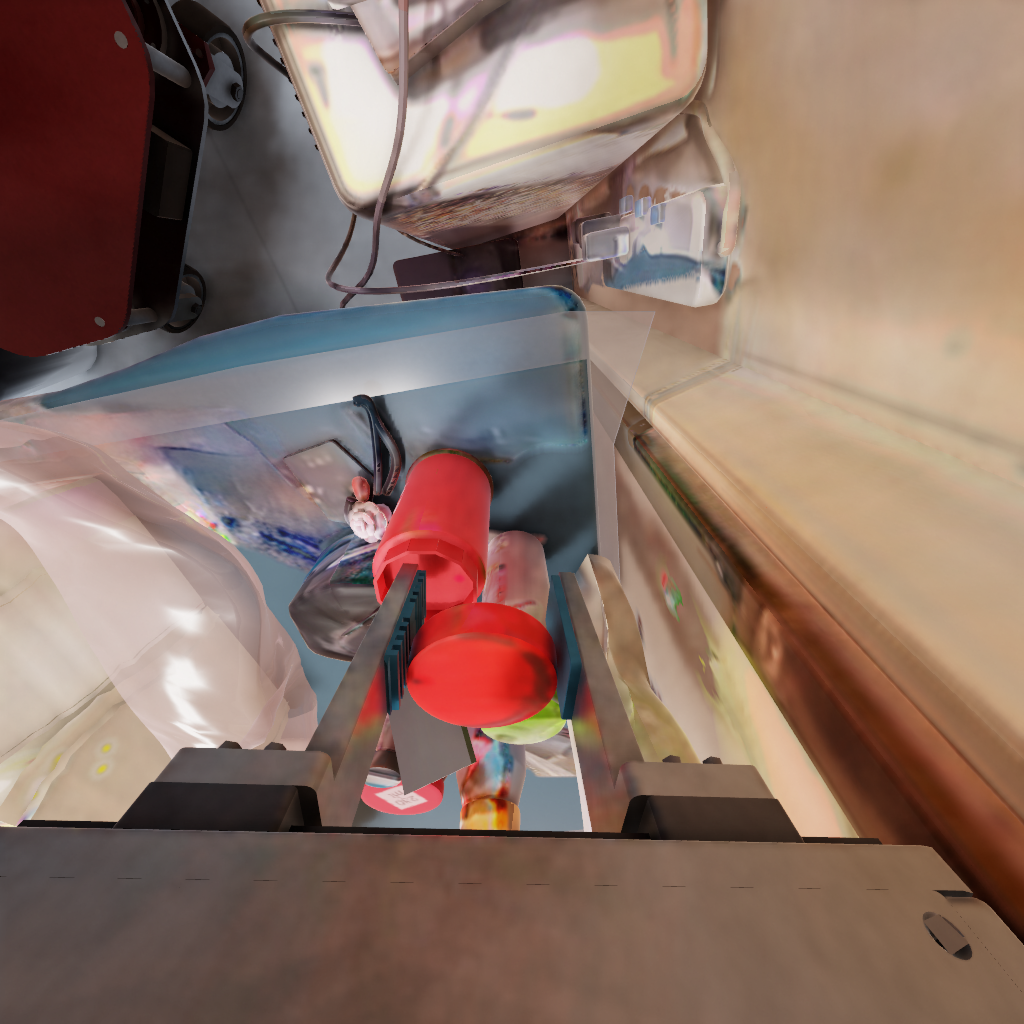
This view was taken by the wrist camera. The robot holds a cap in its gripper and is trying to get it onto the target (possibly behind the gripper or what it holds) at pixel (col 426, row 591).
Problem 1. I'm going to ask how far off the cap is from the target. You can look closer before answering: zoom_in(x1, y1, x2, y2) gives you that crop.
zoom_in(290, 500, 680, 890)
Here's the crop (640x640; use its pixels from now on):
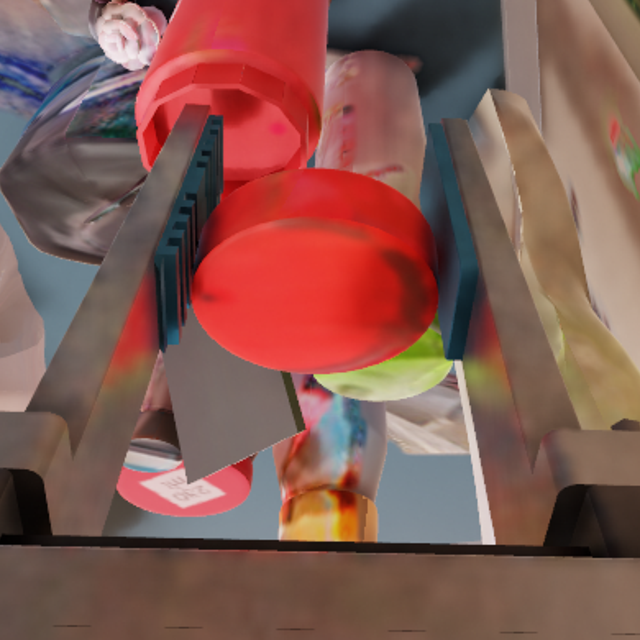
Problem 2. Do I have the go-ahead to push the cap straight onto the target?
No. Move the cap 23.8 mm to the left and 5.0 mm away from the viewer. Then slide it straight on.
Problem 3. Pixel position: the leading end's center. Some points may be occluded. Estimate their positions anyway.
(318, 252)
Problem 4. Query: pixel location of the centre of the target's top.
(223, 149)
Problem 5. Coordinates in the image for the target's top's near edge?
(229, 83)
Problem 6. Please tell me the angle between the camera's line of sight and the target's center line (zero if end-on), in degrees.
44.2°
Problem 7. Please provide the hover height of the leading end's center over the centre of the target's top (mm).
31.0 mm
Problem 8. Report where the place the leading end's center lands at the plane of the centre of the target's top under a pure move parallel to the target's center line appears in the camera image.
(323, 145)
